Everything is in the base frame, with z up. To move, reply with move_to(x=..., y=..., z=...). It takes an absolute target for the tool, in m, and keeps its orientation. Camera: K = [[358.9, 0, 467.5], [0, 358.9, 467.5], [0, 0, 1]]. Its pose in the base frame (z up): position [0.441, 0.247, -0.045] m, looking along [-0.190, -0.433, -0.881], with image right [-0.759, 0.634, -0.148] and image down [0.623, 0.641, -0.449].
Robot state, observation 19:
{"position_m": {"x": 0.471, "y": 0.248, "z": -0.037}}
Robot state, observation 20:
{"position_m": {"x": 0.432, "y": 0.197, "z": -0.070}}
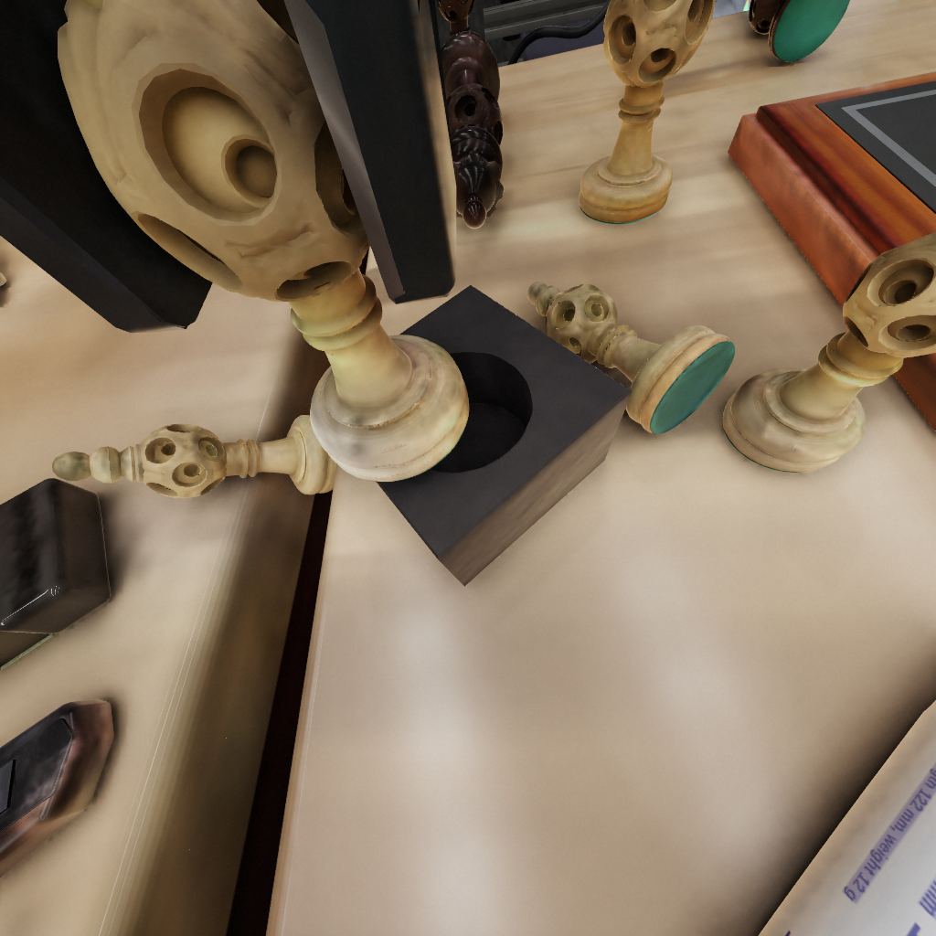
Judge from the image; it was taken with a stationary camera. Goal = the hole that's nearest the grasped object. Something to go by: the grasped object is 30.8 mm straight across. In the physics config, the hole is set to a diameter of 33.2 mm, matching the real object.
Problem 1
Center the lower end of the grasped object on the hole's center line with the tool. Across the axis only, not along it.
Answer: move_to(x=0.419, y=0.200, z=-0.070)

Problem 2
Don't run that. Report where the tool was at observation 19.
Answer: {"x": 0.471, "y": 0.248, "z": -0.037}

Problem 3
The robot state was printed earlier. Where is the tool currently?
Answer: {"x": 0.432, "y": 0.197, "z": -0.070}

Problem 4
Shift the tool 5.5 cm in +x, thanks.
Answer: move_to(x=0.487, y=0.197, z=-0.070)
